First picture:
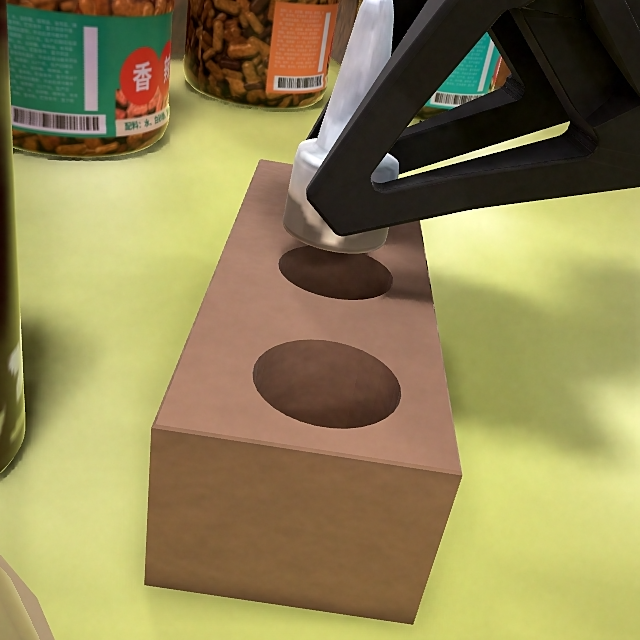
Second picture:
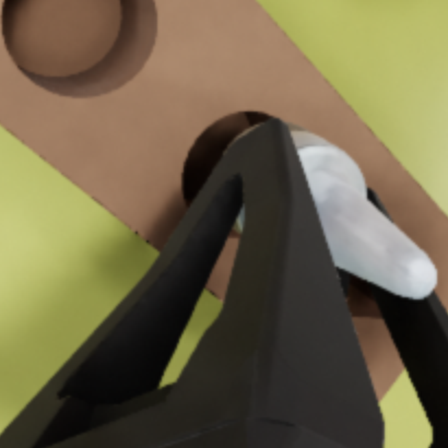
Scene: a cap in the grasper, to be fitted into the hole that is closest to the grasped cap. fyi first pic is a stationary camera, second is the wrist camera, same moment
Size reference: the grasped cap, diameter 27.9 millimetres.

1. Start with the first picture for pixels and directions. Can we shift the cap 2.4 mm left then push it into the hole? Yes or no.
No. That move goes the wrong way. Shift the cap 2.4 mm right. Then slide it straight in.
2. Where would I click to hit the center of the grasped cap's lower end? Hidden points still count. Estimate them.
(334, 231)
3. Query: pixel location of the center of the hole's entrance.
(336, 270)
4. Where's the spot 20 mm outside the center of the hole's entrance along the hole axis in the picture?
(348, 203)
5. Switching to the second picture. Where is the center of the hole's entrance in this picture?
(244, 175)
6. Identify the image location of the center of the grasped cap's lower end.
(270, 178)
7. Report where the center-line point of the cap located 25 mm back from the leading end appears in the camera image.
(322, 214)
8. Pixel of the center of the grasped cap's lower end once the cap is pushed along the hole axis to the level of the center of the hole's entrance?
(250, 166)
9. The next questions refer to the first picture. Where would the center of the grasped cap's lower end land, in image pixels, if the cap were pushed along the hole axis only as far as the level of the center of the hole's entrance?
(327, 270)
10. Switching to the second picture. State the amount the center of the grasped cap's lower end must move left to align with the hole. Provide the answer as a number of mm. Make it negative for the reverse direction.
1.5
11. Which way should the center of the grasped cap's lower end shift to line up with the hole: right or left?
Left
